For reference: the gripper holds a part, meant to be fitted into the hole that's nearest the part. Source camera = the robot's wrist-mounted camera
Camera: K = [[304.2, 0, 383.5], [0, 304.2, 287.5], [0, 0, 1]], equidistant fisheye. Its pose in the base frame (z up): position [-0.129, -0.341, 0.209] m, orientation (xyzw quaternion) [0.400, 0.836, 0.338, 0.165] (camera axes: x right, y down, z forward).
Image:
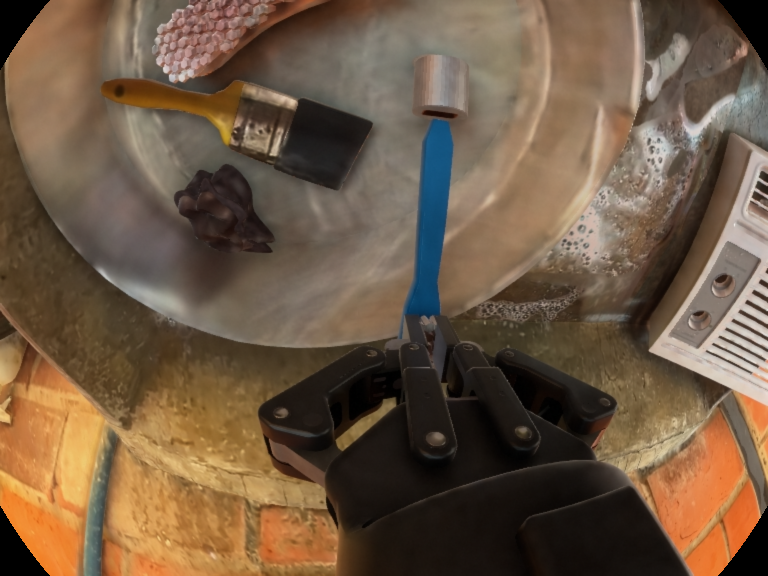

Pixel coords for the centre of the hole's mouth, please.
(439, 114)
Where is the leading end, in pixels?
(439, 120)
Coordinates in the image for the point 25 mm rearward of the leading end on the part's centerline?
(436, 165)
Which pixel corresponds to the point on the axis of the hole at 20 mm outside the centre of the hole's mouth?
(437, 149)
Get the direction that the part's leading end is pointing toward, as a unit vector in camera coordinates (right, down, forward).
[0.06, -0.95, -0.32]
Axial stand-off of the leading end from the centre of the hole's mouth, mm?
5 mm
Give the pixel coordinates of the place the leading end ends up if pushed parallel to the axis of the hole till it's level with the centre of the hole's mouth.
(439, 112)
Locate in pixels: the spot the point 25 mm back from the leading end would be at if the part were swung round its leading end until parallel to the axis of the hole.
(436, 165)
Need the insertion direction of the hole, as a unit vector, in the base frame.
[-0.73, -0.51, -0.45]
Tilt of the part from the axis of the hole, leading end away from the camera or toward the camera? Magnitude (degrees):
1.3 deg toward
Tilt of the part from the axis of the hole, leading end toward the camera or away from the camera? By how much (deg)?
1.3 deg toward
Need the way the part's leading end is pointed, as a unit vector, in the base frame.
[-0.74, -0.52, -0.43]
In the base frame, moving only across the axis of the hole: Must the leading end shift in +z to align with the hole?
No
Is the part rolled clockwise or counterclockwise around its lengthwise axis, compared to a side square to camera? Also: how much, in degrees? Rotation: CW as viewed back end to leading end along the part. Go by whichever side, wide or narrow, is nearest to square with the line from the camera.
18.7 deg clockwise
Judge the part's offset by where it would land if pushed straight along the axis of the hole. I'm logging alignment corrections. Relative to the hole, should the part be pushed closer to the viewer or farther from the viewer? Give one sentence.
It should be pushed farther from the viewer.
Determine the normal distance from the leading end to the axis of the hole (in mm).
3
